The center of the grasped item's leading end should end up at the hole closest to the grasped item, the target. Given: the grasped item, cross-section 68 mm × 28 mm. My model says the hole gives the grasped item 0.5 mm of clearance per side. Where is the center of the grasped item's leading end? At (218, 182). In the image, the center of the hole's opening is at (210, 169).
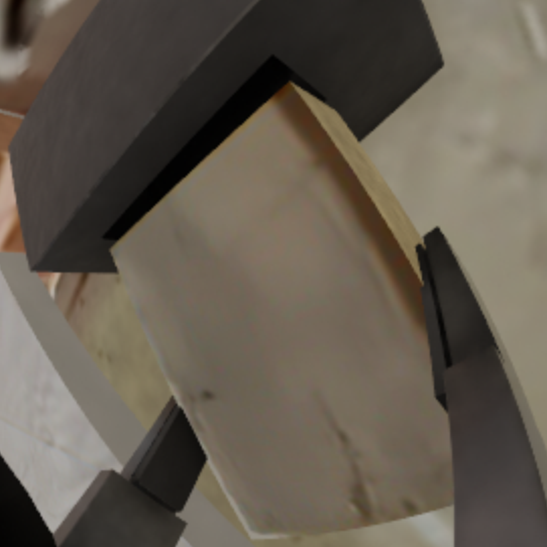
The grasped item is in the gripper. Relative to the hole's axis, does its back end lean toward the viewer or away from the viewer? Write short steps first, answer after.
If it were straight, the grasped item would be seen about 60° from end-on
It's seen about 67° from end-on
Its back end leans 67 - 60 = 7° away from the viewer, so its leading end points toward the viewer
So: away

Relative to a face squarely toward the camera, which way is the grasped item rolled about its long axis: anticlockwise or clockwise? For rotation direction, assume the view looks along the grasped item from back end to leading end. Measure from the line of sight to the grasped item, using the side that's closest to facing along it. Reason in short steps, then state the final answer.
Across its leading end, its midline runs from (144, 246) to (316, 97)
Square to the camera, that would run from (109, 242) to (327, 123)
So it's rolled about 30° anticlockwise
So: anticlockwise

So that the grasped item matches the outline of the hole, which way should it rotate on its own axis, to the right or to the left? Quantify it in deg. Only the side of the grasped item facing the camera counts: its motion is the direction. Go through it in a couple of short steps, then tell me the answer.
Across its leading end, its midline runs from (144, 246) to (316, 97)
Matched to the hole, that would run from (142, 246) to (317, 99)
So it's rolled about 2° to the left
So: 2° right

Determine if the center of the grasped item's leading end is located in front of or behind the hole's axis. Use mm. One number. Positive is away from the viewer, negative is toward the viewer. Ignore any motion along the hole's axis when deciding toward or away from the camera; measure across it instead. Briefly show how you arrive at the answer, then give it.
Leading end at (218, 182), hole at (210, 169)
Gap along the axis ≈ 4.4 mm
Pushed straight in, it lands at (211, 170)
Its miss has a component of 0.7 px away from the viewer
Scale that way ≈ 1.97 px/mm
Offset = 0.7 / 1.97 = 0.4 mm
So: 0.4
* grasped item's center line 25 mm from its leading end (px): (263, 265)
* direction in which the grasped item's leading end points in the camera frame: [-0.43, -0.83, 0.36]
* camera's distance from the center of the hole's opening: 10.7 cm
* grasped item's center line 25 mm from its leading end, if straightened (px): (262, 262)
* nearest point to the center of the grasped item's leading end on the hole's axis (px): (217, 182)
